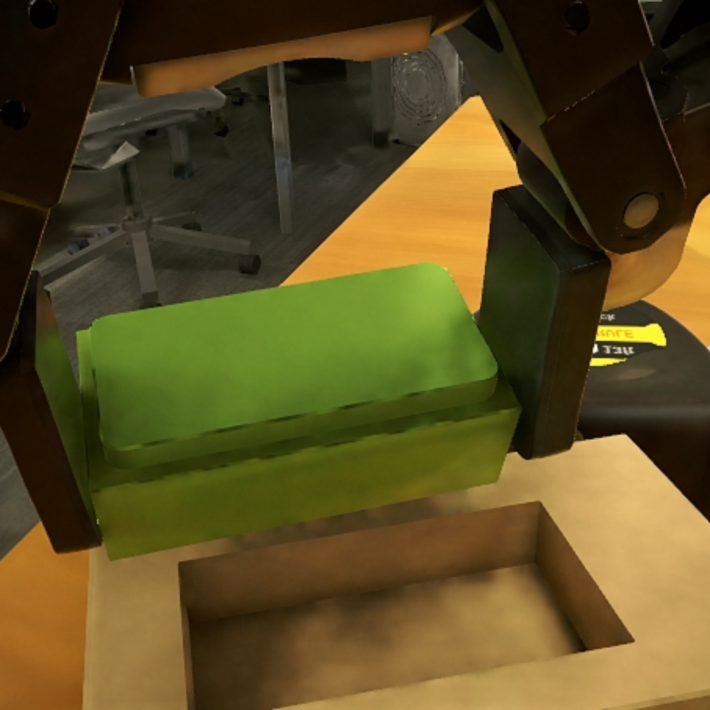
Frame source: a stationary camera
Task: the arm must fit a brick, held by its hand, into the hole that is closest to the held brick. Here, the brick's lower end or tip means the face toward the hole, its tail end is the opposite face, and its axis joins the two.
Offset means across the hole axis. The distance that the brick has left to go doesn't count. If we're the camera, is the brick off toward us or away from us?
away from us
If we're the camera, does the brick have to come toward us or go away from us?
toward us
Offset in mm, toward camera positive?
-20.7 mm
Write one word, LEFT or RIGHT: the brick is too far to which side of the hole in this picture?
LEFT
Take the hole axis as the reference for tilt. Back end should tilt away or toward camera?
away
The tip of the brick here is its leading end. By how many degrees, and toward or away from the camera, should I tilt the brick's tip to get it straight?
18.8 degrees, toward the camera.
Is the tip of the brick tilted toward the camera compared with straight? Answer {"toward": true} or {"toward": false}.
{"toward": false}
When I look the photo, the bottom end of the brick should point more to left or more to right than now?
right
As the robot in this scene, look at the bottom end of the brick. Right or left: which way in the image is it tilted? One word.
left
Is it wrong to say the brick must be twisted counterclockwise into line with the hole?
Yes
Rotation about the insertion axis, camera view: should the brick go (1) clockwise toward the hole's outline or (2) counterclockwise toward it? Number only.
1
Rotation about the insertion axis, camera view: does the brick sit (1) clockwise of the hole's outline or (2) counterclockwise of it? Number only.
2
